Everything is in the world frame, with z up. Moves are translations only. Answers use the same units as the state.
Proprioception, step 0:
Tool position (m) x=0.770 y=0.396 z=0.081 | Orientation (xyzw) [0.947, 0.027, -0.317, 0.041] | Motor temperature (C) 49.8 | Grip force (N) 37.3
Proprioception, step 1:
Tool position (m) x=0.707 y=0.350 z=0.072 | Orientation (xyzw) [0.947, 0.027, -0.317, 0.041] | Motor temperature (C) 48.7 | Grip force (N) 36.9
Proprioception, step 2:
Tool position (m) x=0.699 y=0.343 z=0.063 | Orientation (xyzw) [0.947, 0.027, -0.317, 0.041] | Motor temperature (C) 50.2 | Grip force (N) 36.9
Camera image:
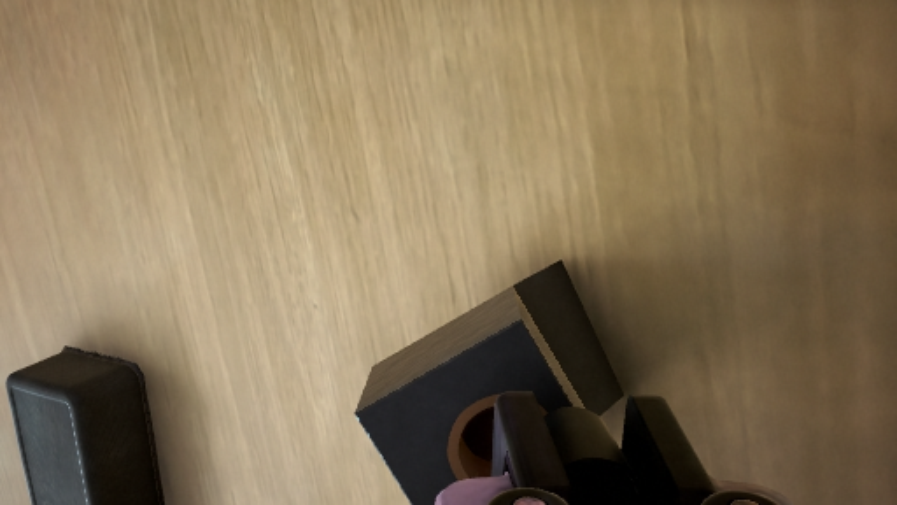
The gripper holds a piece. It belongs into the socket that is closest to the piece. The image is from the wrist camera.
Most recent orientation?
[0.947, 0.027, -0.317, 0.041]

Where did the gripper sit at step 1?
x=0.707 y=0.350 z=0.072
